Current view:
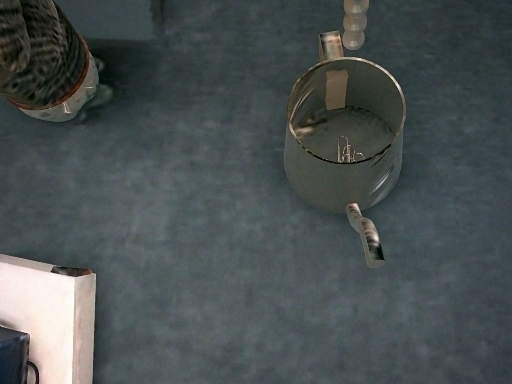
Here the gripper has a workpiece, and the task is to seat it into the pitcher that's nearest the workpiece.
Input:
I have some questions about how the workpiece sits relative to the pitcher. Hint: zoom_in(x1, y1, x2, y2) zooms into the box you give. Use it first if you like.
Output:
zoom_in(200, 0, 480, 280)
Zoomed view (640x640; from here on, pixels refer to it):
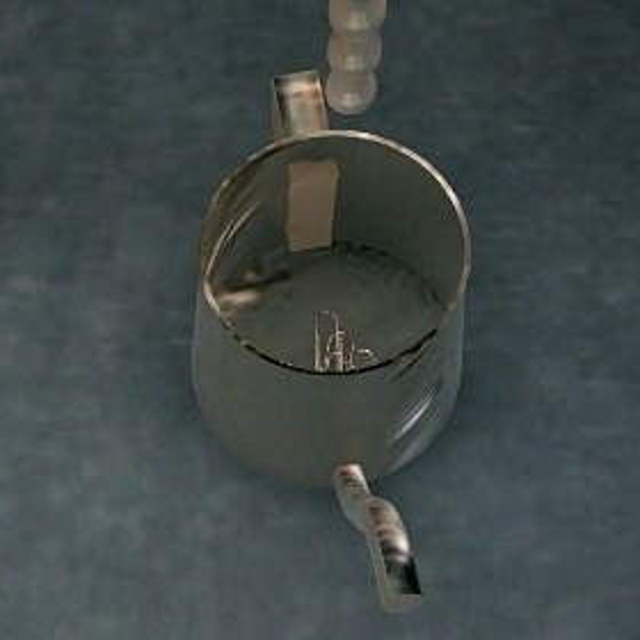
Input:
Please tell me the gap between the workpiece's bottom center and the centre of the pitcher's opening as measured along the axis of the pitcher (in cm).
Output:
2.67
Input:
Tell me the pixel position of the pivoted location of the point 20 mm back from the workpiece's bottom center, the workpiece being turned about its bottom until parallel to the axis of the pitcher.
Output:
(354, 38)
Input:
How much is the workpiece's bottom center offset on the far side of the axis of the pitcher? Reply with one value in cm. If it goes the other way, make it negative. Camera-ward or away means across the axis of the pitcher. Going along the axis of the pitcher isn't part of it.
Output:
2.49
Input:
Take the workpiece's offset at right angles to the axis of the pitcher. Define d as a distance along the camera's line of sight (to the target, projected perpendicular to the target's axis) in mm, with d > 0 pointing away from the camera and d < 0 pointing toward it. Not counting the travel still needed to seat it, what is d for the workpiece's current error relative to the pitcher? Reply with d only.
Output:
24.9
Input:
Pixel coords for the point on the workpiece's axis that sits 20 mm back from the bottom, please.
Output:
(354, 48)
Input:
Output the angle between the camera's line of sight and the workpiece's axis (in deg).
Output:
26
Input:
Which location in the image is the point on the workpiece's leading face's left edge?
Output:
(325, 92)
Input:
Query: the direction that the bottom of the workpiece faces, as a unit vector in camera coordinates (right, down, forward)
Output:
[0.14, 0.18, 0.97]
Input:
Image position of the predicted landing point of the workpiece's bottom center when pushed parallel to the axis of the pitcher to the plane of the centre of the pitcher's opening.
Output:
(345, 155)
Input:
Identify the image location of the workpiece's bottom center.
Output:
(350, 93)
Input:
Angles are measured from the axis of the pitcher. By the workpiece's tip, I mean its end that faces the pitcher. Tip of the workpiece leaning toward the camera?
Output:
No
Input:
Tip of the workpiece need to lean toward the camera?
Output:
Yes
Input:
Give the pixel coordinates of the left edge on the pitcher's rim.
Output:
(203, 243)
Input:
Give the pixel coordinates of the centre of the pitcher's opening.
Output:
(332, 249)
